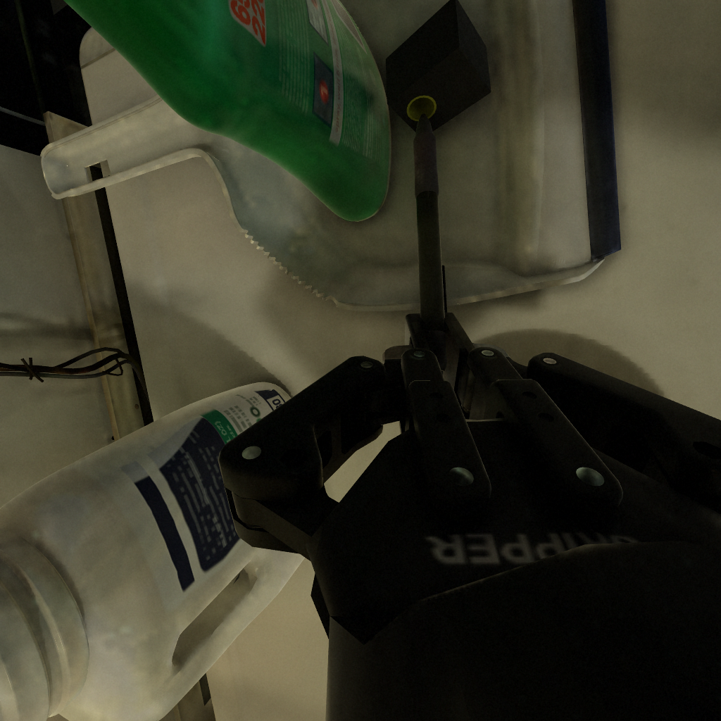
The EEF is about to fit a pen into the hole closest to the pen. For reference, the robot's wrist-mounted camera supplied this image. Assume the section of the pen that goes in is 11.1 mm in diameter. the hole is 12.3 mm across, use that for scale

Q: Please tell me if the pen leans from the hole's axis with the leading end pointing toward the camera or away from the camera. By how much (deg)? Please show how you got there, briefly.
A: Leading end at (423, 115)
50 mm back along its center line: (427, 201)
If it were straight, that would be at (428, 204)
The difference has a component of 2.4 px toward the camera
At about 1.33 px/mm, that's 2.4 / 1.33 = 1.8 mm
Its tail end leans asin(1.8 / 50) = 2° that way, so its leading end points away from the camera
Answer: Away, 2 degrees
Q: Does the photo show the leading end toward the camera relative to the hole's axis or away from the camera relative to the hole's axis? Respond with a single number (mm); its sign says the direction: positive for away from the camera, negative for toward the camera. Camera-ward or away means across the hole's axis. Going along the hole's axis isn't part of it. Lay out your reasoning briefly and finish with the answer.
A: Leading end at (423, 115), hole at (421, 108)
Gap along the axis ≈ 1.8 mm
Pushed straight in, it lands at (423, 112)
Its miss has a component of 4.2 px away from the camera
Scale that way ≈ 1.72 px/mm
Offset = 4.2 / 1.72 = 2.4 mm
Answer: +2.4
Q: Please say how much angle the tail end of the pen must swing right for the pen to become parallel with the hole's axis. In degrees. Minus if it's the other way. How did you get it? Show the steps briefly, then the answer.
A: Leading end at (423, 115)
50 mm back along its center line: (427, 201)
If it were straight, that would be at (428, 204)
The difference has a component of 1.1 px left
At about 2.2 px/mm, that's 1.1 / 2.2 = 0.5 mm
Its tail end leans asin(0.5 / 50) = 1° that way, so its leading end points right
Answer: +1
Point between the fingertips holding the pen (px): (427, 332)
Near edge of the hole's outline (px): (420, 97)
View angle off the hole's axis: 44 degrees
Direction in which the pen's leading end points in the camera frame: [0.01, -0.97, 0.26]
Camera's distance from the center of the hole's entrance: 22.4 cm
